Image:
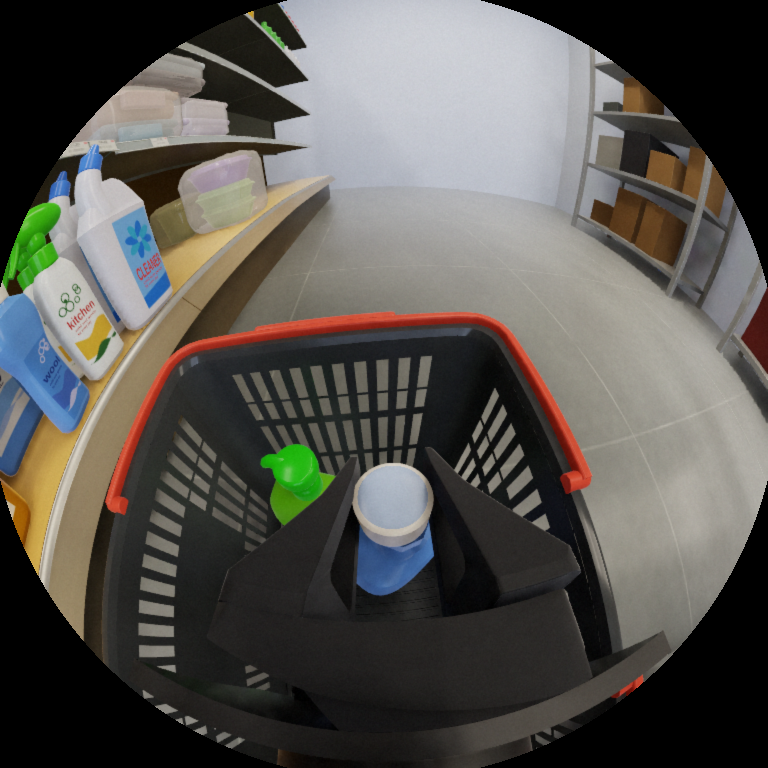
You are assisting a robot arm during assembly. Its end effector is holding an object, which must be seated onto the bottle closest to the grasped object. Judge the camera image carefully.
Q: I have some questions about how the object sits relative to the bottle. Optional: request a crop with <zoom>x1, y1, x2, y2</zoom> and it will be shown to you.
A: <zoom>340, 460, 460, 580</zoom>
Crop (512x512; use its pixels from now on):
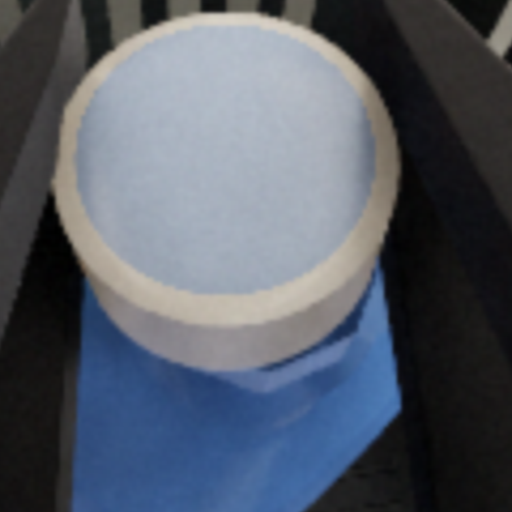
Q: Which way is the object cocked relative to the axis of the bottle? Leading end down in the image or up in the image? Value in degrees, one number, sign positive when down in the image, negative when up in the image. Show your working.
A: Leading end at (229, 231)
20 mm back along its center line: (225, 160)
If it were straight, that would be at (231, 171)
The difference has a component of 11.4 px up in the image
At about 10.89 px/mm, that's 11.4 / 10.89 = 1.0 mm
Its upper end leans asin(1.0 / 20) = 3° that way, so its leading end points down in the image
Final answer: 3
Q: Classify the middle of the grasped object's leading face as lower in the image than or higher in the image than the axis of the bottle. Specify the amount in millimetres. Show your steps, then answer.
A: Leading end at (229, 231), bottle at (265, 257)
Gap along the axis ≈ 2.9 mm
Pushed straight on, it lands at (229, 239)
Its miss has a component of 18.8 px up in the image
Scale that way ≈ 9.17 px/mm
Offset = 18.8 / 9.17 = 2.1 mm
Final answer: higher, 2.1 mm
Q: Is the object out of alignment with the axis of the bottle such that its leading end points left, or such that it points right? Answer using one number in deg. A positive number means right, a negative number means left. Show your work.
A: Leading end at (229, 231)
20 mm back along its center line: (225, 160)
If it were straight, that would be at (231, 171)
The difference has a component of 5.9 px left
At about 11.83 px/mm, that's 5.9 / 11.83 = 0.5 mm
Its upper end leans asin(0.5 / 20) = 1° that way, so its leading end points right
Final answer: 1
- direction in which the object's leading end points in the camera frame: [0.05, 0.71, 0.70]
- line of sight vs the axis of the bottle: 14°
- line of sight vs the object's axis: 18°
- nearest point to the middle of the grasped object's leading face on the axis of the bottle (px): (266, 250)
